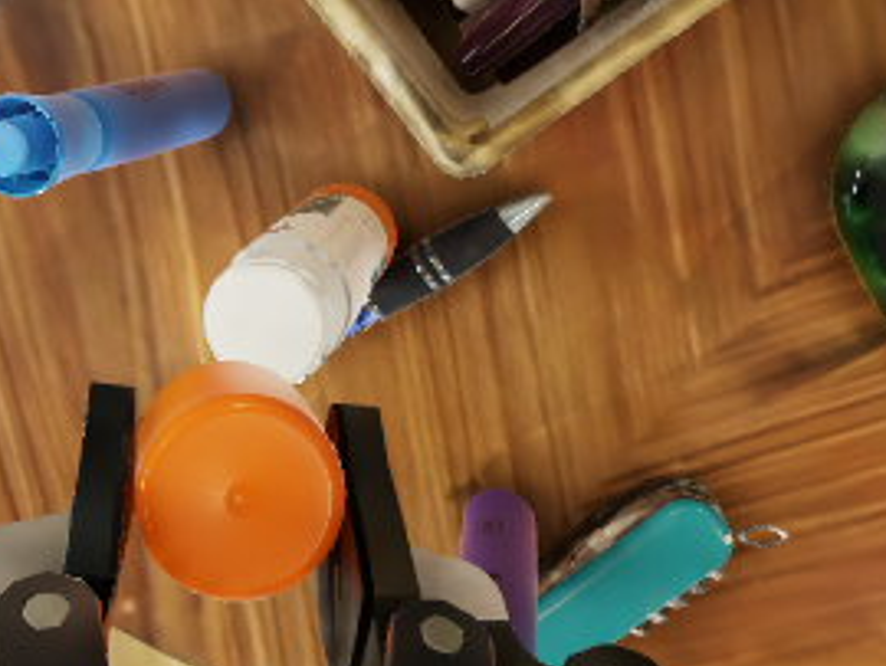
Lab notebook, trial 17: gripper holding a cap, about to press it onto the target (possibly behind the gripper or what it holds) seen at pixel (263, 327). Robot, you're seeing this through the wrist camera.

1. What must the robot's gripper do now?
Swing the cap's back end 19 deg to the left and 7 deg toward the bottom of the picture, pivoting on its leading end. Move the cap 2.6 mm to the left and 8.8 mm toward the top of the picture. Then push it straight on.
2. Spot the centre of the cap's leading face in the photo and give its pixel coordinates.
(228, 450)
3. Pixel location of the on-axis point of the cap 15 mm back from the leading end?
(238, 478)
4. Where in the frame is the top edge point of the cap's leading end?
(227, 357)
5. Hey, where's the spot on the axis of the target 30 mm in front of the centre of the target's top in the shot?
(223, 377)
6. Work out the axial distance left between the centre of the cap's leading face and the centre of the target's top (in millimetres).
37.4
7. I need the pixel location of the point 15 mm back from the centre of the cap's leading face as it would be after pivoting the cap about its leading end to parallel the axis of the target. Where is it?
(202, 490)
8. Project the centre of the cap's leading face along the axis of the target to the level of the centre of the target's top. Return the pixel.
(277, 374)
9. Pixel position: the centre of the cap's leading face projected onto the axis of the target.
(211, 392)
